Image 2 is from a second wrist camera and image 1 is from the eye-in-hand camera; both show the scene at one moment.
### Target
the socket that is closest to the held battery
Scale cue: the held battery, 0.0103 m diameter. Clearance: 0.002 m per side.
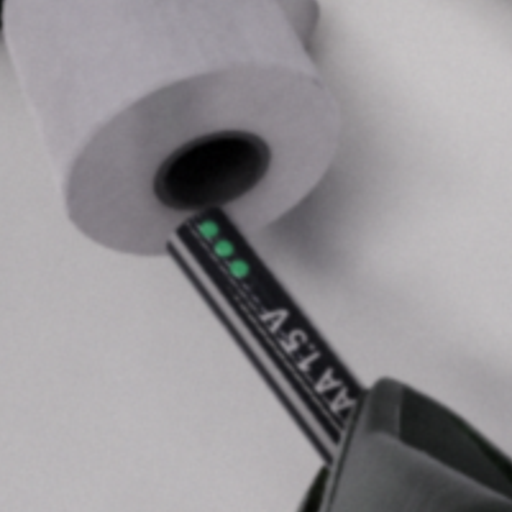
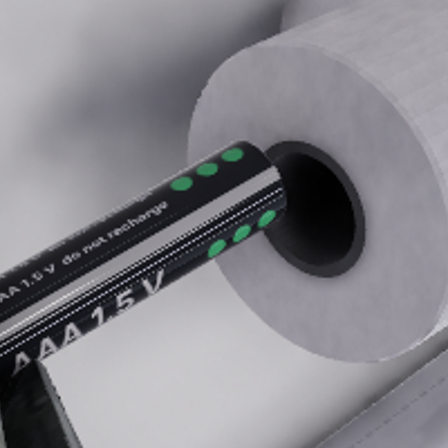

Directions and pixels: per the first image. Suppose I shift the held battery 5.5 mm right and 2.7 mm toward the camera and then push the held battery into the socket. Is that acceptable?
No. Tilt the held battery's rear end 12° left and 9° toward the camera, pivoting on its leading end. Then make that move, and guide it straight in.
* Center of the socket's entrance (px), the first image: [213, 172]
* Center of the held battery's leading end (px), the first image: [195, 228]
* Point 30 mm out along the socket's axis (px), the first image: [297, 349]
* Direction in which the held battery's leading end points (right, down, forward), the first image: [-0.63, -0.75, 0.21]
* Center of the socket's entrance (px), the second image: [306, 210]
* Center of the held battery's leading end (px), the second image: [260, 178]
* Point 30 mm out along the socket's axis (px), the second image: [119, 312]
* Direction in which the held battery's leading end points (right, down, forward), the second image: [0.83, -0.49, 0.26]
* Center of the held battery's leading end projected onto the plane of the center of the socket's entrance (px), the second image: [295, 160]
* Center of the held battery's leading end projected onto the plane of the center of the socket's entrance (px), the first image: [182, 197]
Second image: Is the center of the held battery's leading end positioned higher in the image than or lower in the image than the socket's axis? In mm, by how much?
Higher, 5.8 mm
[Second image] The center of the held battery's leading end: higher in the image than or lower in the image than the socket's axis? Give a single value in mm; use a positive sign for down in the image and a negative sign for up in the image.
-5.8
